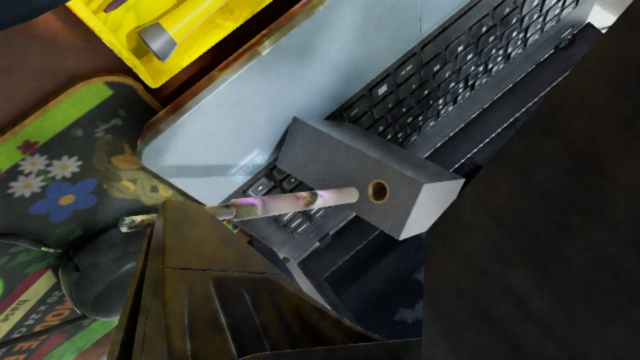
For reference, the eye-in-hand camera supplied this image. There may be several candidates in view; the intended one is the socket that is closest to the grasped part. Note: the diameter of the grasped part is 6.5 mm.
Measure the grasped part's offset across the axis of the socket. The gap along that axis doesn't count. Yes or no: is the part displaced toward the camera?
No

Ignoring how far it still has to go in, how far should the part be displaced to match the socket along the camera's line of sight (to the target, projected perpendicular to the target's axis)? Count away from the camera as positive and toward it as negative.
-5.7 mm
